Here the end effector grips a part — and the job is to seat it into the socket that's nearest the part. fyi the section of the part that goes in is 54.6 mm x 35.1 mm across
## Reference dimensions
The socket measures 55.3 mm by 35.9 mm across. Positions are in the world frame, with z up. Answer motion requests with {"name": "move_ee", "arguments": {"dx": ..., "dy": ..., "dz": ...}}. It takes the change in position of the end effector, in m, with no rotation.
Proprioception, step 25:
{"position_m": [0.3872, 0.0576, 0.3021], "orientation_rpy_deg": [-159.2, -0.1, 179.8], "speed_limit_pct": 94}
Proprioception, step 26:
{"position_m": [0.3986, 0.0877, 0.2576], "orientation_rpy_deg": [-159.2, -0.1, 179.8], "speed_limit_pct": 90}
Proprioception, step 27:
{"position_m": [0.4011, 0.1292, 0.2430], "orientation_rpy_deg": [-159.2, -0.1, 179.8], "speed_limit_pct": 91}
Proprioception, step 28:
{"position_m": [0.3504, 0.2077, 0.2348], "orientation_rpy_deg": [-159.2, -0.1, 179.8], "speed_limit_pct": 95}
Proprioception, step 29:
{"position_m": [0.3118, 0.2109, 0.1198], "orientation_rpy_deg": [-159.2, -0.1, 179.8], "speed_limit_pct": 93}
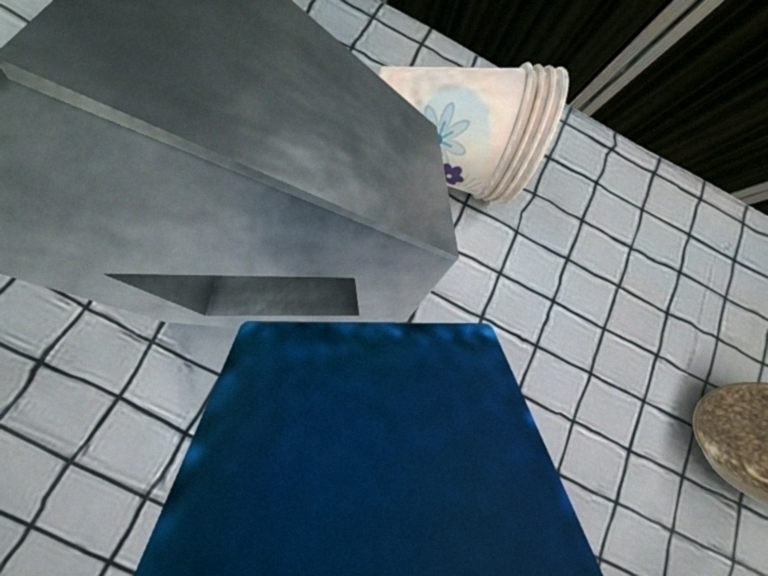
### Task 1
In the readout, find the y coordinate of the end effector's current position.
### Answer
0.2109 m
